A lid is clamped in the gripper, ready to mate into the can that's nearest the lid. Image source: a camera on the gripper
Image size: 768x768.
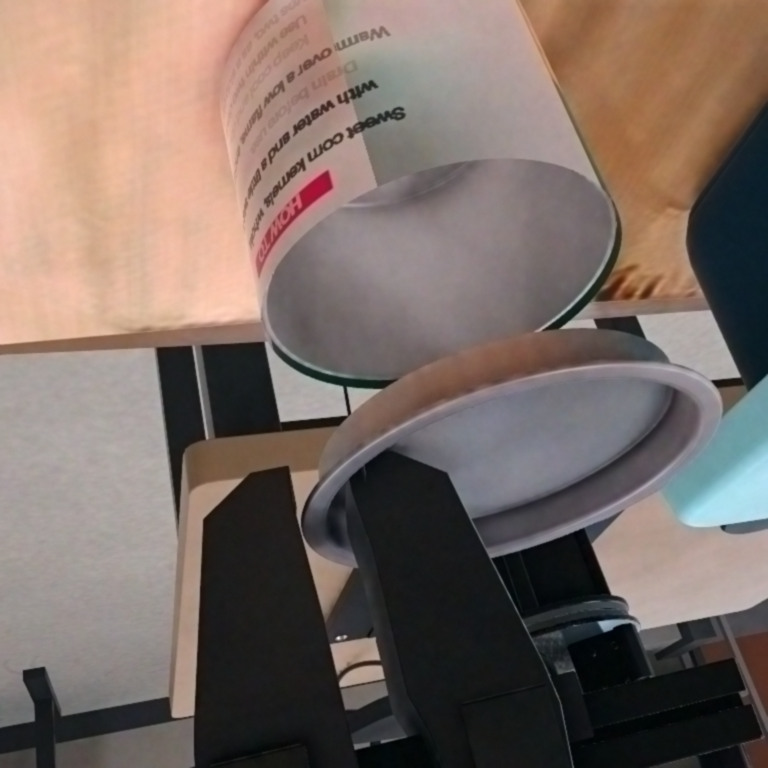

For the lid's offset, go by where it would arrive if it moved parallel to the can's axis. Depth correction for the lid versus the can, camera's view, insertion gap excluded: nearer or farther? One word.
farther
